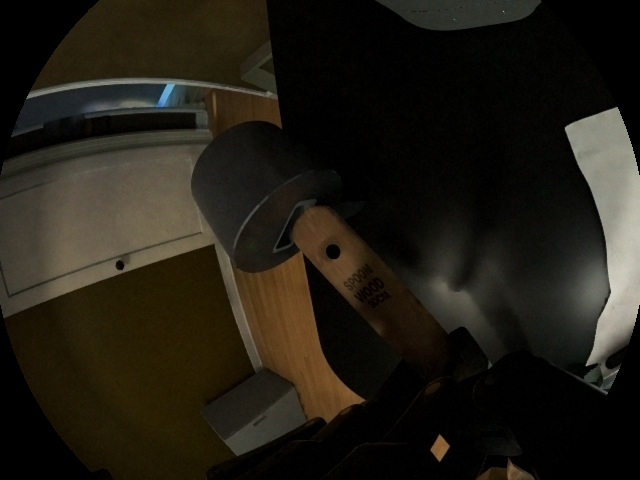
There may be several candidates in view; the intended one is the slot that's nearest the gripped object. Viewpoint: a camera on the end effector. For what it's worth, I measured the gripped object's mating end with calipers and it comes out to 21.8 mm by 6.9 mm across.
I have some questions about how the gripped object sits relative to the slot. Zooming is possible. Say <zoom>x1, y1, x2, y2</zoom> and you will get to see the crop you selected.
<zoom>230, 110, 500, 380</zoom>
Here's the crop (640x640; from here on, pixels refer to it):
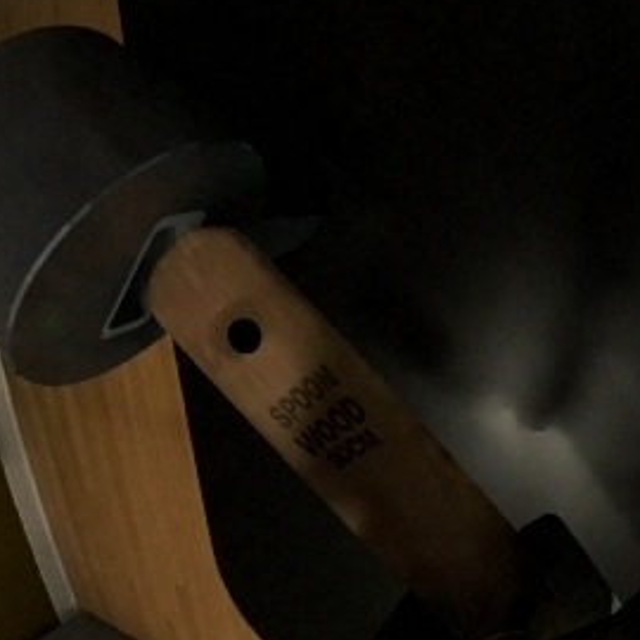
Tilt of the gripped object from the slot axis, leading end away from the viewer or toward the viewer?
toward
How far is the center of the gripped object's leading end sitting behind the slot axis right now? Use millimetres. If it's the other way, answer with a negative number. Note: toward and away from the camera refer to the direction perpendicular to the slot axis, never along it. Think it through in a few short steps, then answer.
Leading end at (172, 249), slot at (150, 278)
Gap along the axis ≈ 0.7 mm
Pushed straight in, it lands at (170, 247)
Its miss has a component of 9.3 px toward the viewer
Scale that way ≈ 2.3 px/mm
Offset = 9.3 / 2.3 = 4.0 mm
So: -4.0
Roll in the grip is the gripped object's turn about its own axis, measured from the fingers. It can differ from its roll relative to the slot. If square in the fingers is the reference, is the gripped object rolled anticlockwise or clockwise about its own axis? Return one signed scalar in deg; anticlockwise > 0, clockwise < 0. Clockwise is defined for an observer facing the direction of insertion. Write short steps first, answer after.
Across its leading end, its midline runs from (150, 275) to (195, 222)
Square in the fingers, that would run from (155, 274) to (190, 222)
So it's rolled about 14° clockwise
So: -14
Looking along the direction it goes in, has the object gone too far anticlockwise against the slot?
No
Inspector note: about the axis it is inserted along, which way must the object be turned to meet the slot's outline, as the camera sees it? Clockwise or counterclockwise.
counterclockwise
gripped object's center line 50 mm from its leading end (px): (364, 455)
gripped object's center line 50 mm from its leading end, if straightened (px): (370, 456)
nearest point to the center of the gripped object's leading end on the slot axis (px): (152, 280)
